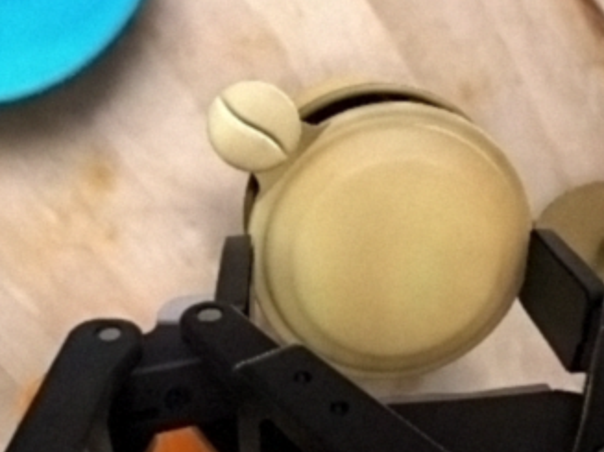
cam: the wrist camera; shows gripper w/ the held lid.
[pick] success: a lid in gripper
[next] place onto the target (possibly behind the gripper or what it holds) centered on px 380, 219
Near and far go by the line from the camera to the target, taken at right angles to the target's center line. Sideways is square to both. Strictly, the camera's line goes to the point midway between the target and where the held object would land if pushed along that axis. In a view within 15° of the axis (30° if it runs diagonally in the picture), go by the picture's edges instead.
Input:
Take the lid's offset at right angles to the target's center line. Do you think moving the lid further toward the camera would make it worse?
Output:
No
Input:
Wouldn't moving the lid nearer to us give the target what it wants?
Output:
Yes
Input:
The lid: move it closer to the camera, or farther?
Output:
Closer
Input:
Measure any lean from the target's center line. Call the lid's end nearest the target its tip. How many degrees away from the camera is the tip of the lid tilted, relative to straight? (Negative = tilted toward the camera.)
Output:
4.9°
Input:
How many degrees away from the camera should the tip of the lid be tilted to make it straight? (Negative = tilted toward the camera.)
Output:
-4.9°
